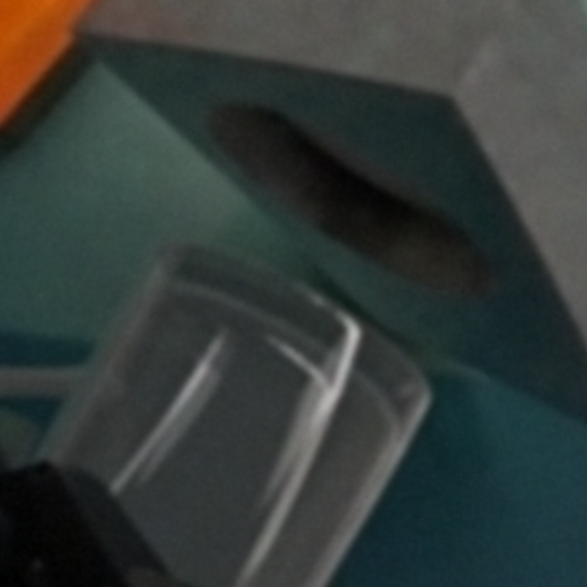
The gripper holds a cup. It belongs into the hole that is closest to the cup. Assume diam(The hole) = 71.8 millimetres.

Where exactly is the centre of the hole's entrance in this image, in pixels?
(347, 206)

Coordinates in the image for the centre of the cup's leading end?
(291, 326)

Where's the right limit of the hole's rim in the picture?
(487, 297)

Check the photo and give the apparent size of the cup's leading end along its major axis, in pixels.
313

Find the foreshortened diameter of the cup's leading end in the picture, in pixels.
72

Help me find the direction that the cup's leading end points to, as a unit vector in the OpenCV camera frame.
[0.50, -0.84, 0.21]

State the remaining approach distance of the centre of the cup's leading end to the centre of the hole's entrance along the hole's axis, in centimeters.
2.6 cm

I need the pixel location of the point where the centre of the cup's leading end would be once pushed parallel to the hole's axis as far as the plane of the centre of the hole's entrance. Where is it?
(352, 229)

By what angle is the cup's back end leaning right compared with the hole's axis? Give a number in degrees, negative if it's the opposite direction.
3

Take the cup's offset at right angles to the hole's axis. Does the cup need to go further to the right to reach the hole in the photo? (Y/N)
N

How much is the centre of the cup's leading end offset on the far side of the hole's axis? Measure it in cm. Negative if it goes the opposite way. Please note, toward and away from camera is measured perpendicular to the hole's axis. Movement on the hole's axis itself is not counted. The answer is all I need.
1.5

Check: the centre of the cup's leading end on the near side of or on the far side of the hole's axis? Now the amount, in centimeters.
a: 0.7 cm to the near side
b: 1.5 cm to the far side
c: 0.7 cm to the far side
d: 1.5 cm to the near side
b

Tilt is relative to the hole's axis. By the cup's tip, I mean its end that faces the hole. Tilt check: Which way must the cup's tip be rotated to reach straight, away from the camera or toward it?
The tip must be rotated 8° toward the camera.

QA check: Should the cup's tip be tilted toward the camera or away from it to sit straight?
The tip should be tilted 8° toward the camera.
